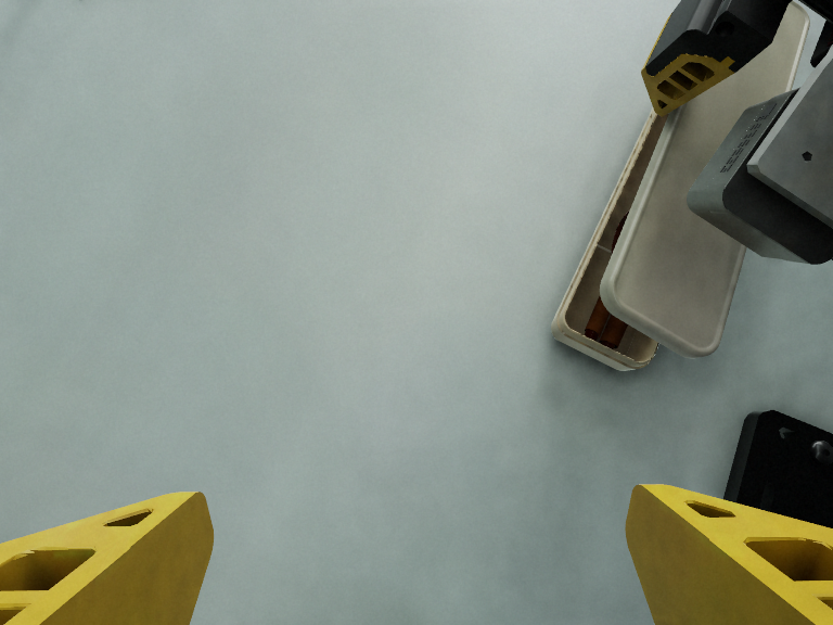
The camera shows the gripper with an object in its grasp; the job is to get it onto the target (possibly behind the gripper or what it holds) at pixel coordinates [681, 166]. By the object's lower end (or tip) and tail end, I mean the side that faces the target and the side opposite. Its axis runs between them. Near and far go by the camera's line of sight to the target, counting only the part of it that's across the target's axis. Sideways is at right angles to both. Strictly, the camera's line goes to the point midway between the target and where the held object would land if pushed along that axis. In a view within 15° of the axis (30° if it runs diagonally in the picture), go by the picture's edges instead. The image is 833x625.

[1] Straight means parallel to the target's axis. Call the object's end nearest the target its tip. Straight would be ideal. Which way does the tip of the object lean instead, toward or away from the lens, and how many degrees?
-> Toward the lens, 11°
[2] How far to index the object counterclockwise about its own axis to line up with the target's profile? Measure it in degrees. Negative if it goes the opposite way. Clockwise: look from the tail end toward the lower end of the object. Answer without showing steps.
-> 1
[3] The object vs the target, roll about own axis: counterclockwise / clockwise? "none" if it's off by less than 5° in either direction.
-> none
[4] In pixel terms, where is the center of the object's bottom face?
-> (715, 138)
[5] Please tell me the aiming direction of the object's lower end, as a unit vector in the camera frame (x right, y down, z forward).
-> [-0.23, 0.27, 0.93]
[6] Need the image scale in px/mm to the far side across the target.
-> 1.6
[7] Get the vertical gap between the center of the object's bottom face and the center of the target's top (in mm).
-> 30
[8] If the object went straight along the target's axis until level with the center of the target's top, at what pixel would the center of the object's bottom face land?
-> (682, 169)
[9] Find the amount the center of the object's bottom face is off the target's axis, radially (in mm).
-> 2
